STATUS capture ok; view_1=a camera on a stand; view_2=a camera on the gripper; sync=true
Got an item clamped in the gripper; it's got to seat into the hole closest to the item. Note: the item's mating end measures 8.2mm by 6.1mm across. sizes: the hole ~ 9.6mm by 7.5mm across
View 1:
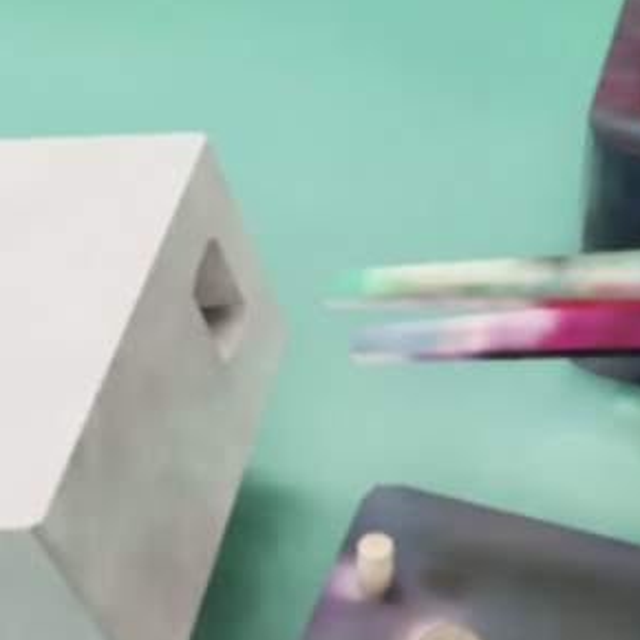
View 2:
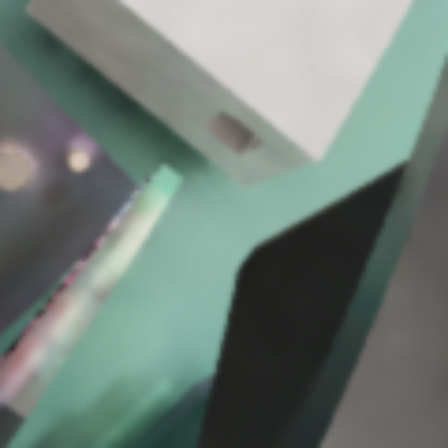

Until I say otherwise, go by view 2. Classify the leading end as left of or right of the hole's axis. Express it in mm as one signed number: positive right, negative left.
-4.4
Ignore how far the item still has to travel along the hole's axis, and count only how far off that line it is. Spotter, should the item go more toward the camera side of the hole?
No
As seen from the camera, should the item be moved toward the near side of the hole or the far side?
far
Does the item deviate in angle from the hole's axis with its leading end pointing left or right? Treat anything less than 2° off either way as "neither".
neither
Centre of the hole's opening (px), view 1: (220, 300)
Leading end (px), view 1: (340, 318)
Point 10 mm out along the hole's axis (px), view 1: (333, 296)
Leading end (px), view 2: (164, 177)
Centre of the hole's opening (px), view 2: (232, 134)
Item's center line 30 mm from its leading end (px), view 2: (35, 359)
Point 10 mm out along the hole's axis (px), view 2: (195, 189)
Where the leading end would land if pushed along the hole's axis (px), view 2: (211, 109)
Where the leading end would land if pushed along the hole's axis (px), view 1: (197, 323)
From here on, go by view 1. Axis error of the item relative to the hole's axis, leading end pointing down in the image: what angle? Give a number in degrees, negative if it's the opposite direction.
1
